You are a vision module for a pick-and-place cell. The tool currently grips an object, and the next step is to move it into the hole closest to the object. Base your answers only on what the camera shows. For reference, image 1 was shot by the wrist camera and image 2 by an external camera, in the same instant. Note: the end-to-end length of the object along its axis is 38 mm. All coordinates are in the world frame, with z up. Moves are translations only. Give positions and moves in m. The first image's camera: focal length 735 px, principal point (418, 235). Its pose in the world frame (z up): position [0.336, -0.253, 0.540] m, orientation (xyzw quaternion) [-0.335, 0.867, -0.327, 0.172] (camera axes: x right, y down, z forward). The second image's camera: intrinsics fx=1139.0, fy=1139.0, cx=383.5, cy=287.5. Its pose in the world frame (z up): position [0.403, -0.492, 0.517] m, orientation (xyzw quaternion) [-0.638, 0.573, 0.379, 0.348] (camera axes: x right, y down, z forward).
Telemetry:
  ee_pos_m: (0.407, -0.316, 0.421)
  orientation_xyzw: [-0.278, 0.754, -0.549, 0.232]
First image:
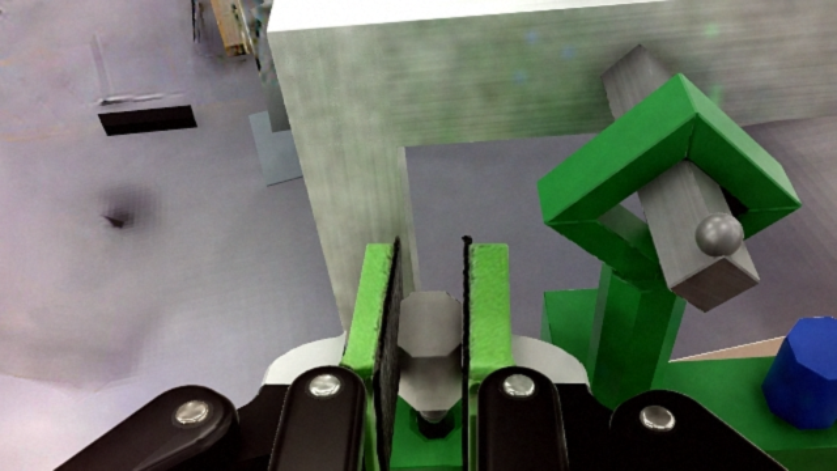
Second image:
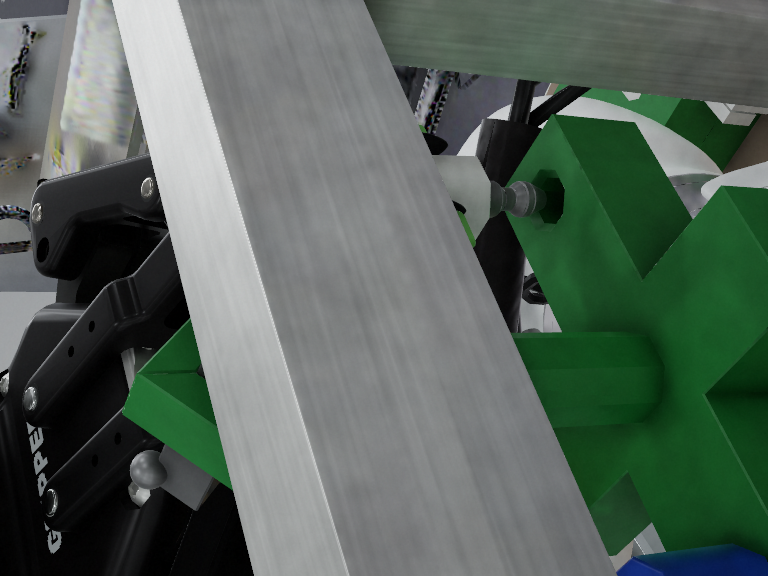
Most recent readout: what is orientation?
[-0.278, 0.754, -0.549, 0.232]

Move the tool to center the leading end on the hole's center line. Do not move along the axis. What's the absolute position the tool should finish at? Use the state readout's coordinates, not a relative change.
(0.407, -0.316, 0.421)

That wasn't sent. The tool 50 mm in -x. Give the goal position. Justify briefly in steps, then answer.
Now at (0.407, -0.316, 0.421)
Move by (-0.050, 0.000, 0.000)
x: 0.407 - 0.050 = 0.357
y: -0.316 + 0.000 = -0.316
z: 0.421 + 0.000 = 0.421
Final answer: (0.357, -0.316, 0.421)
